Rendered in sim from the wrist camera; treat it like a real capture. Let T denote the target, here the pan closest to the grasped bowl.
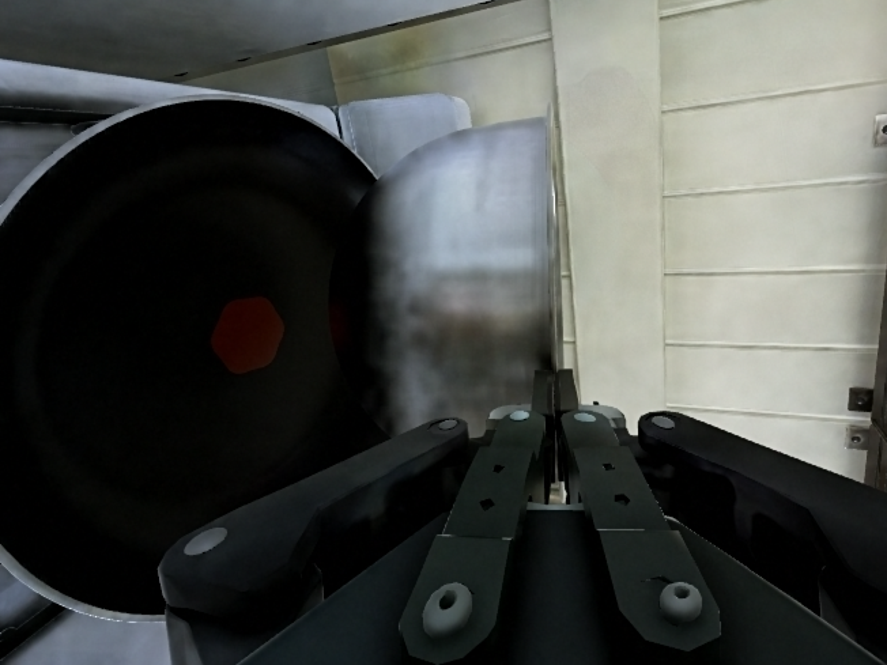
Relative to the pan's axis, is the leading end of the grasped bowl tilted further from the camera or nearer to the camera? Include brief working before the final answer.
Leading end at (375, 301)
50 mm back along its center line: (453, 298)
If it were straight, that would be at (447, 299)
The difference has a component of 7.8 px further from the camera
At about 0.78 px/mm, that's 7.8 / 0.78 = 10.0 mm
Its rear end leans asin(10.0 / 50) = 12° that way, so its leading end points nearer to the camera
=> Nearer
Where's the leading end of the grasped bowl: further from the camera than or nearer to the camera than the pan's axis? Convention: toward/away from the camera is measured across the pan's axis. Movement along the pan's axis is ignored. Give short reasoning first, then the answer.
Leading end at (375, 301), pan at (303, 334)
Gap along the axis ≈ 33.2 mm
Pushed straight in, it lands at (332, 301)
Its miss has a component of 26.8 px further from the camera
Scale that way ≈ 1.23 px/mm
Offset = 26.8 / 1.23 = 21.8 mm
=> Further
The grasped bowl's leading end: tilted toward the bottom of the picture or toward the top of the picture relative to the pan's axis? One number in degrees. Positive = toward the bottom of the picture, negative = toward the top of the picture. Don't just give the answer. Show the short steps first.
Leading end at (375, 301)
50 mm back along its center line: (453, 298)
If it were straight, that would be at (447, 299)
The difference has a component of 1.6 px toward the top of the picture
At about 1.67 px/mm, that's 1.6 / 1.67 = 1.0 mm
Its rear end leans asin(1.0 / 50) = 1° that way, so its leading end points toward the bottom of the picture
=> 1
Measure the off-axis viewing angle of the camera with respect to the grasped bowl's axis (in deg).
65°
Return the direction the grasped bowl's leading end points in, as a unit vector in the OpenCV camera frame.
[-0.99, 0.03, 0.10]
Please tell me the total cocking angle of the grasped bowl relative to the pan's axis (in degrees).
12°
